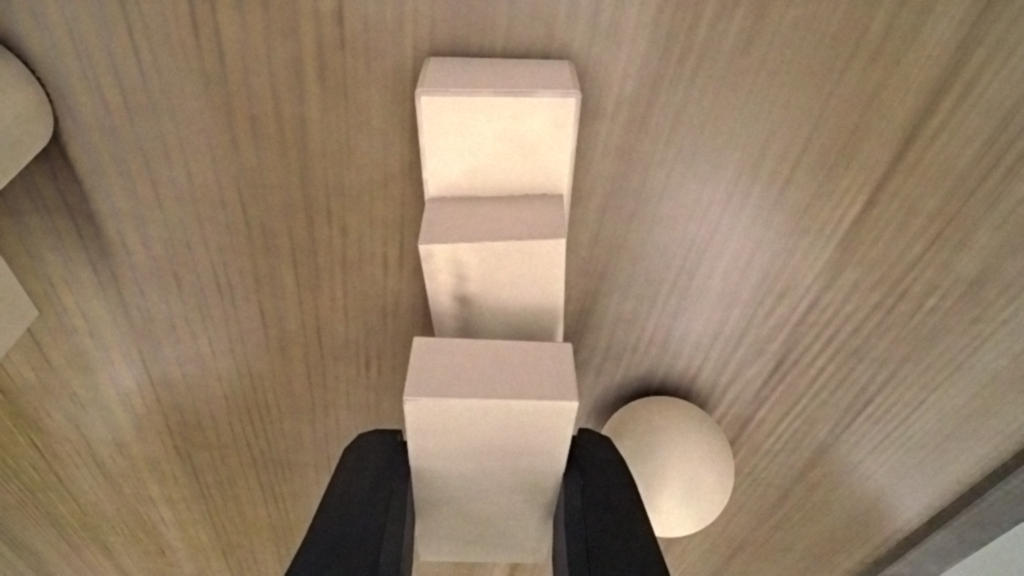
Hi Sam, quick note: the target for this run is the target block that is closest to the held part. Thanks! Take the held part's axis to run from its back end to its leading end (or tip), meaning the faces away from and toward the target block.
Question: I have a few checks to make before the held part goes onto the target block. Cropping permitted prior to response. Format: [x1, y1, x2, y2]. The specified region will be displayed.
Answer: [340, 180, 730, 570]
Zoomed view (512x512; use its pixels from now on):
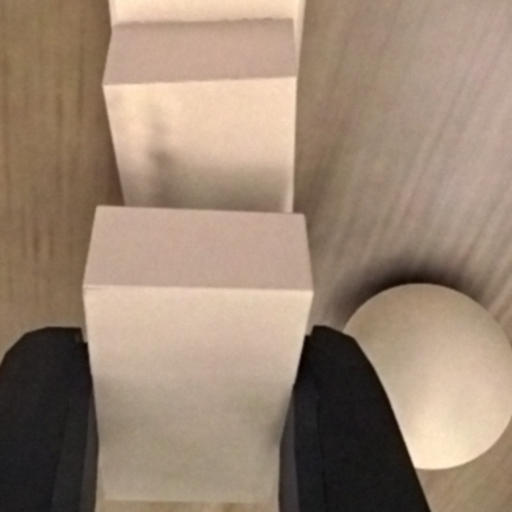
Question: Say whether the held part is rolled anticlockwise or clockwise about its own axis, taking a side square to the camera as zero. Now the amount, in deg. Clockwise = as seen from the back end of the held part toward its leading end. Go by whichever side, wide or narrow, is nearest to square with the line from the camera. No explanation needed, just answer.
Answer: 1 deg clockwise
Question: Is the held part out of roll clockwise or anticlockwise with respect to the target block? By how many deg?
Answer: 6 deg clockwise
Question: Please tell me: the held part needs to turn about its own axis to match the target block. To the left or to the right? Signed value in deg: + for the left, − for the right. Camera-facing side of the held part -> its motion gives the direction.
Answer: 6
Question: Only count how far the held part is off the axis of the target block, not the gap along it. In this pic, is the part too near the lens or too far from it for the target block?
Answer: Too far
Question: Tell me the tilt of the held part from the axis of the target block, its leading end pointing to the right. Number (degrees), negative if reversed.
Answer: 1
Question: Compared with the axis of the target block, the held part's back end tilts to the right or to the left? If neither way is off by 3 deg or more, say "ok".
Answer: ok
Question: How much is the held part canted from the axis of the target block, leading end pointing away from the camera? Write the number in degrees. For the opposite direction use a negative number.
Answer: 2
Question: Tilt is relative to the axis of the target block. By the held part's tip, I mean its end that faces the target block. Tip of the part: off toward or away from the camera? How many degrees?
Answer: Away, 2°
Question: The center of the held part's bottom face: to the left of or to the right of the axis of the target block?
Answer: left
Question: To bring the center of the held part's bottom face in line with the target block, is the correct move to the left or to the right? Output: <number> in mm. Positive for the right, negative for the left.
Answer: 3
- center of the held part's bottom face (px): (194, 335)
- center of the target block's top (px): (209, 219)
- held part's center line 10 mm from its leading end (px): (193, 389)
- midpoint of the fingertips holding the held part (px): (193, 355)
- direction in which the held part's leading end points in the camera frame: [-0.01, -0.66, 0.75]
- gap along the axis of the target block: 14 mm
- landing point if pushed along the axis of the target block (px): (194, 268)
